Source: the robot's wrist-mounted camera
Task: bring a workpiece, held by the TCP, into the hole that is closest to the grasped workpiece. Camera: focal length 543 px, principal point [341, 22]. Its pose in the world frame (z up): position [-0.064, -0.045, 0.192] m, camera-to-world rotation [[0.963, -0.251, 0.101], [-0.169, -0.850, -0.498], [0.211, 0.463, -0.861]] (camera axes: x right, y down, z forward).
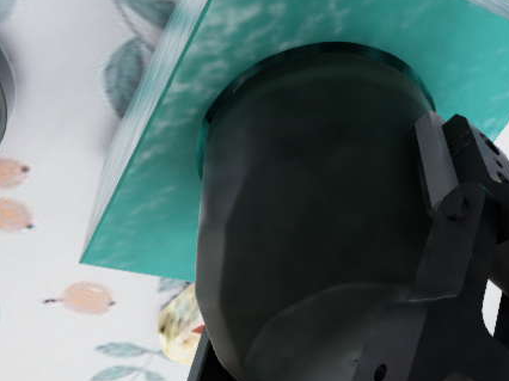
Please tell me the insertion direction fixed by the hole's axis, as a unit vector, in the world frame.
[0.00, 0.00, -1.00]

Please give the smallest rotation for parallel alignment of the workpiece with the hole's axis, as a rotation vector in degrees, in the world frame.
[4, 4, 0]
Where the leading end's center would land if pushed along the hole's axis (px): [322, 146]
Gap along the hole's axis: 4.6 mm
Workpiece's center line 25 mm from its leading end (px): [333, 212]
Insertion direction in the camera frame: [-0.21, -0.46, 0.86]
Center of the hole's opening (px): [321, 147]
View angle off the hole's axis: 42°

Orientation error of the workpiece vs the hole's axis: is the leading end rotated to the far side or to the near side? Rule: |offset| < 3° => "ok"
Far side

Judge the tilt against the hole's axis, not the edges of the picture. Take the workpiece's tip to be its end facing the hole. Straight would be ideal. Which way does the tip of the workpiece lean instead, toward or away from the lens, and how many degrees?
Away from the lens, 4°

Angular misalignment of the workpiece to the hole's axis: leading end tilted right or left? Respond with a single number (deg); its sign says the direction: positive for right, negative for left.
4

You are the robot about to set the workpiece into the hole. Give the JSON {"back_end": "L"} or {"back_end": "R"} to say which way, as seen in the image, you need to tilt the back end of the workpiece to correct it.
{"back_end": "R"}
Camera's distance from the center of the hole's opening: 18.7 cm
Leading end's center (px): [324, 156]
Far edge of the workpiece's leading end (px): [346, 238]
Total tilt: 6°
